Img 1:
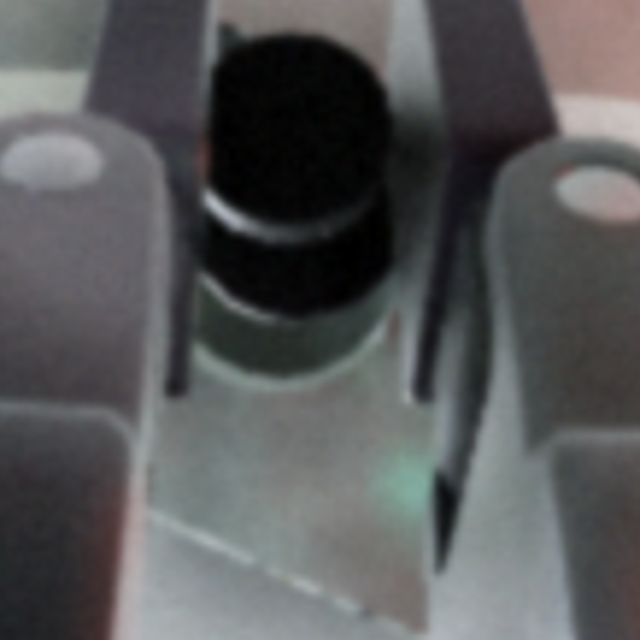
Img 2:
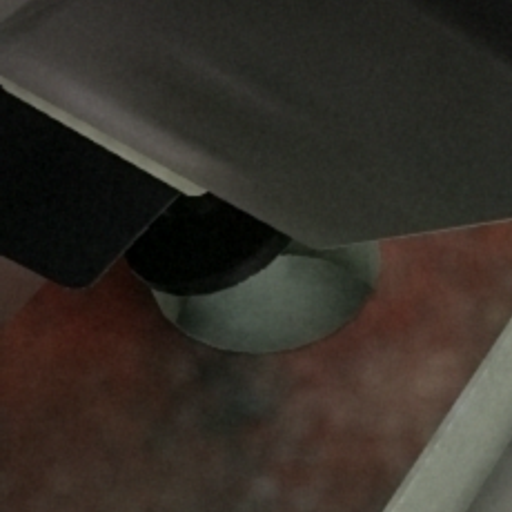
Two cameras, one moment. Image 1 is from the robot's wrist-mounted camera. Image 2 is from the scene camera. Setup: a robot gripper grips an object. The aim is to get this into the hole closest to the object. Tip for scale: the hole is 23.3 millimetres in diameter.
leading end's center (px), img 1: (297, 219)
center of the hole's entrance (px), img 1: (276, 266)
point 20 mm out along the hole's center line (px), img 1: (266, 271)
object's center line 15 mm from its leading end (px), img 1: (292, 157)
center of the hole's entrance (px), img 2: (266, 262)
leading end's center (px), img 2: (222, 223)
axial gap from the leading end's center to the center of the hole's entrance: 3.8 mm
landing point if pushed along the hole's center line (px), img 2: (227, 247)
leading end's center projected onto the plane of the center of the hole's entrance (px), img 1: (298, 220)
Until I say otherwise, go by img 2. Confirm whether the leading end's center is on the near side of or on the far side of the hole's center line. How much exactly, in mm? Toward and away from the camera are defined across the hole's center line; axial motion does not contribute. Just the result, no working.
3.0 mm to the far side
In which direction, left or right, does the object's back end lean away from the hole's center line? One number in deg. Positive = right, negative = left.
-18.1
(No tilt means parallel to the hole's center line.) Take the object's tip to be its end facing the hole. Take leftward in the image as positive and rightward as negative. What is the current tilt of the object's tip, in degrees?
-18.1°
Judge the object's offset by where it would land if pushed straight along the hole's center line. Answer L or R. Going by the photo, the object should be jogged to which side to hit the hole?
R
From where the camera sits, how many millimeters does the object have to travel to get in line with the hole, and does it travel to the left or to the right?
3.6 mm, to the right
